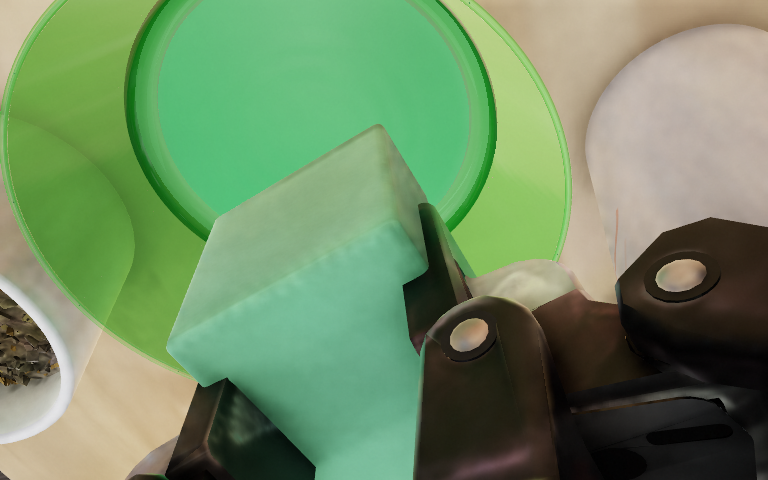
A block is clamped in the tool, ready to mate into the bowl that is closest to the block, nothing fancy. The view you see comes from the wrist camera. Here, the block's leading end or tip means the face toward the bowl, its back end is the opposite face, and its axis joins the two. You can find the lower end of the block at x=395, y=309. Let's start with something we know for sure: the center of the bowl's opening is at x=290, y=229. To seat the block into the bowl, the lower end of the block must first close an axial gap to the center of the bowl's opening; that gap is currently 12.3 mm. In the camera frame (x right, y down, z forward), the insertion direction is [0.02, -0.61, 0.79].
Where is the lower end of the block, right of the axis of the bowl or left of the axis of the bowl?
right
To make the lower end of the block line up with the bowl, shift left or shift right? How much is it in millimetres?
24 mm left
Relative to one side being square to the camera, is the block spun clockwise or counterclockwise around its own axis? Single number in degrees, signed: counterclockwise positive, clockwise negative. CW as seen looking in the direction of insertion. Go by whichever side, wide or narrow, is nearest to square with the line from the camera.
25
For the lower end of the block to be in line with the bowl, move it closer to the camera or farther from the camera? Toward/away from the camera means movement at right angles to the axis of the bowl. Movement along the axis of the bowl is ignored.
closer
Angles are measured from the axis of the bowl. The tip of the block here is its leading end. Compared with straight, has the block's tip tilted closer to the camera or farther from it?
Farther from the camera.
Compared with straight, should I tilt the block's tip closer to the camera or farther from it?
Closer to the camera.
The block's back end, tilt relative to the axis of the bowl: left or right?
right
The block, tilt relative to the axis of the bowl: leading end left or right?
left
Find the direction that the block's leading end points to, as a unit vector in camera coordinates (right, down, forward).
[-0.05, -0.49, 0.87]
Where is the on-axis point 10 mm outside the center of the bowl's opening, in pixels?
x=283, y=259
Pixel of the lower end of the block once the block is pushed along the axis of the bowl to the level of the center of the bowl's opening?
x=395, y=271
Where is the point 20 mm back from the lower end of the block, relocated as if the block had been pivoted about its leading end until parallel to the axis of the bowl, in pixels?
x=394, y=384
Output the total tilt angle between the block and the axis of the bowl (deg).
9
